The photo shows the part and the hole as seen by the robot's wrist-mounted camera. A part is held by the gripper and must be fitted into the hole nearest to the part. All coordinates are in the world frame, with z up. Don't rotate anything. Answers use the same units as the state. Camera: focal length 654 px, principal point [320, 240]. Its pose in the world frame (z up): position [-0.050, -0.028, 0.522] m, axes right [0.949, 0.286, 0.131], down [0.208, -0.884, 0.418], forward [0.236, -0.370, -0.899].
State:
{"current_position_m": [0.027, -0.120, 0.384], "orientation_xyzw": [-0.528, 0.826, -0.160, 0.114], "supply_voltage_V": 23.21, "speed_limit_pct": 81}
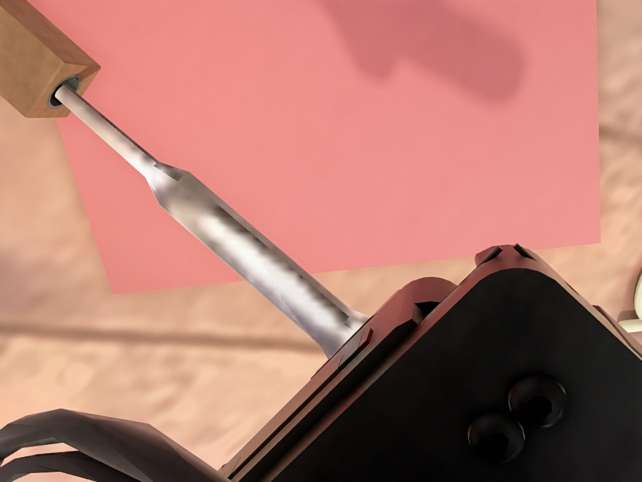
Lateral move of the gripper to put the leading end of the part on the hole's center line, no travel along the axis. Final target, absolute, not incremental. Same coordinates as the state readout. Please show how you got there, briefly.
Now at [0.027, -0.120, 0.384]
Move by [0.001, -0.001, -0.002]
x: 0.027 + 0.001 = 0.028
y: -0.120 - 0.001 = -0.121
z: 0.384 - 0.002 = 0.382
Answer: [0.028, -0.121, 0.382]
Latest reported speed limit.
81%
